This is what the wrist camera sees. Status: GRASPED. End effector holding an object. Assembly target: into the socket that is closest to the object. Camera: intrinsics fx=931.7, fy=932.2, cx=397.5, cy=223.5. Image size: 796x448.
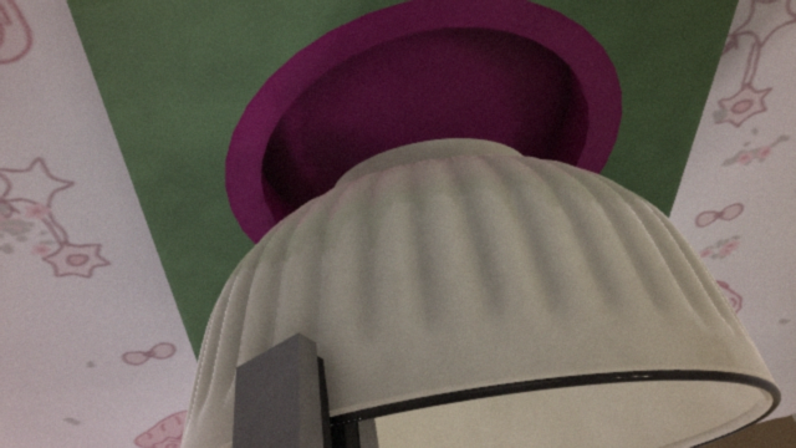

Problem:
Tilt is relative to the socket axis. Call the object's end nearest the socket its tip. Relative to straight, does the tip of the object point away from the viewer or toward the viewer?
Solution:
toward
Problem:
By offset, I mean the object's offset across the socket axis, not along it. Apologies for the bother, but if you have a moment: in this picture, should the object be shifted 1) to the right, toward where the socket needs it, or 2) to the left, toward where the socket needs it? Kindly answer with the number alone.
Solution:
1
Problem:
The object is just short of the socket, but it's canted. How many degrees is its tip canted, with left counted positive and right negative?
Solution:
-7.6°
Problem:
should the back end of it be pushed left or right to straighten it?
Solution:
right
